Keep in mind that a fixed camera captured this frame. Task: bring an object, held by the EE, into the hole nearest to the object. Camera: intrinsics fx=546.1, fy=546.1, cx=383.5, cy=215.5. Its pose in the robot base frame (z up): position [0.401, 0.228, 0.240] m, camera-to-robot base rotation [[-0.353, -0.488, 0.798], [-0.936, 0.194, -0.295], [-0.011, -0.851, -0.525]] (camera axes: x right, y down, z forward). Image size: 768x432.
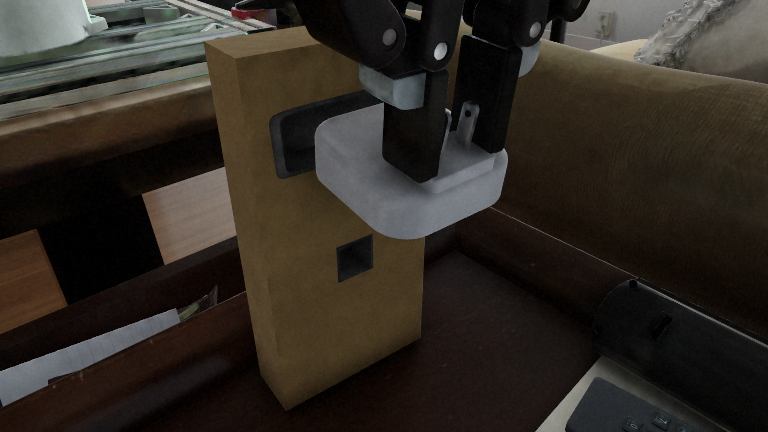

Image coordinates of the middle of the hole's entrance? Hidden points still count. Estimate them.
[350, 126]

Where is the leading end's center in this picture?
[364, 128]

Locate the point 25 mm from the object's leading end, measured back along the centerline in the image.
[402, 155]

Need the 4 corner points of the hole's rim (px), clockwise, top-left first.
[278, 113], [410, 82], [409, 137], [285, 174]

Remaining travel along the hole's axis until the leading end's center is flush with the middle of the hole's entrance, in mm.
10.8 mm

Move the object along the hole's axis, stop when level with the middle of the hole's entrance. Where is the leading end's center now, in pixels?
[349, 120]

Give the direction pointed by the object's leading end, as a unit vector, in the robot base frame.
[0.95, 0.29, 0.12]

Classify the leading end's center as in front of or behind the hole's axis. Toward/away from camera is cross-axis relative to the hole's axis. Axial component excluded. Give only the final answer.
in front

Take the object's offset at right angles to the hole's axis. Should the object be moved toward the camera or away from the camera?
away from the camera

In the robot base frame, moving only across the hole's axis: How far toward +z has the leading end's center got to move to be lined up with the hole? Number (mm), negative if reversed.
-2.6

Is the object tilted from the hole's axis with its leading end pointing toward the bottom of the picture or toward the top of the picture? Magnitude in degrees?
4 degrees up

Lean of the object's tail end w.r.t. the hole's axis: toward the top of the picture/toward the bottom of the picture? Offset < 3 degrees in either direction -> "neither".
down

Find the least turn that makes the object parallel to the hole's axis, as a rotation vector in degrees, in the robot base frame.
[-2, 6, -2]

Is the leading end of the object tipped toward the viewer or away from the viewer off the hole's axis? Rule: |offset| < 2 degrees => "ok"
toward

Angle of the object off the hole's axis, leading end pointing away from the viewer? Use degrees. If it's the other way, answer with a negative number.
-5

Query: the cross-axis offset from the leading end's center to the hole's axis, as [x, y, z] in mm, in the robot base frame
[0.1, -0.2, -2.6]
